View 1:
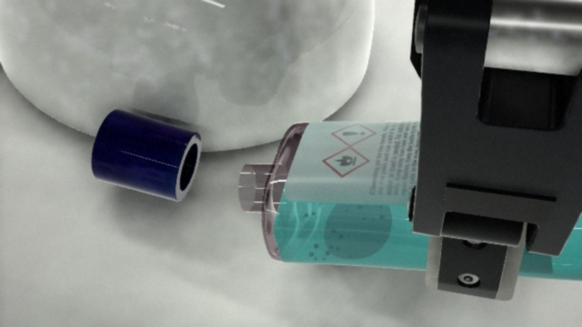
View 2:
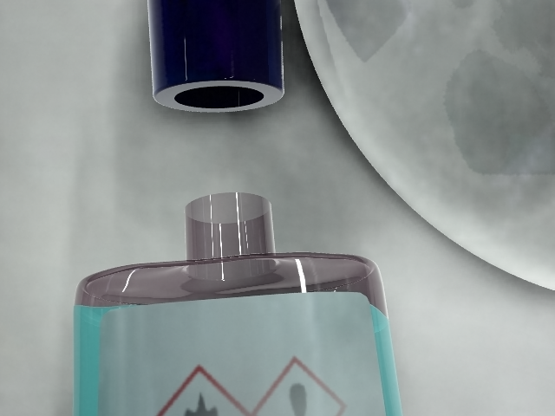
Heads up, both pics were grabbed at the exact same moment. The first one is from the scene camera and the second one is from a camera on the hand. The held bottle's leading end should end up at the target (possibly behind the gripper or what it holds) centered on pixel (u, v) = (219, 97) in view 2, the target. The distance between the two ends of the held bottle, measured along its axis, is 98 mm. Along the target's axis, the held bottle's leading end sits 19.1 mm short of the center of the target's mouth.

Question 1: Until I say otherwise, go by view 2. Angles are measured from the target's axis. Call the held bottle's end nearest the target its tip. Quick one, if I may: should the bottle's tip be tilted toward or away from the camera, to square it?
Toward
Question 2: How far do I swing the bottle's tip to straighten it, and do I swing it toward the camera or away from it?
17°, toward the camera
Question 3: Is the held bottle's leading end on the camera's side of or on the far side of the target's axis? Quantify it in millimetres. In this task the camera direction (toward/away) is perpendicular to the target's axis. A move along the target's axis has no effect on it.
3 mm to the far side
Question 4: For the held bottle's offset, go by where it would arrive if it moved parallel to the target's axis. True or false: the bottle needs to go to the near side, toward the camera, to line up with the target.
True
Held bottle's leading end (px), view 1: (247, 187)
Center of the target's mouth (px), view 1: (188, 166)
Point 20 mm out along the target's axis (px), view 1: (250, 183)
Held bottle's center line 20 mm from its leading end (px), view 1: (310, 189)
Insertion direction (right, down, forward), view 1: [-0.96, -0.25, 0.10]
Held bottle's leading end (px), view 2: (228, 209)
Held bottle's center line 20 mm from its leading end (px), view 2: (235, 324)
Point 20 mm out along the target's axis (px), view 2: (226, 213)
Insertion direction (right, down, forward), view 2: [-0.07, -1.00, 0.06]
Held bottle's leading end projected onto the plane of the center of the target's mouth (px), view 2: (221, 101)
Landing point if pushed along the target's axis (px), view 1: (188, 172)
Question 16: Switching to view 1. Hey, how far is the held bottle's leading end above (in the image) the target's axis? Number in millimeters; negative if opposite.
-2
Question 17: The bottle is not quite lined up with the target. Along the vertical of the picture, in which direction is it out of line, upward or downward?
Downward
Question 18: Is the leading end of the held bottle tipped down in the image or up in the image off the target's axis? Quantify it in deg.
12° down
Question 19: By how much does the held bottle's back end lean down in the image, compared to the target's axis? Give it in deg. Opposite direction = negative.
-12
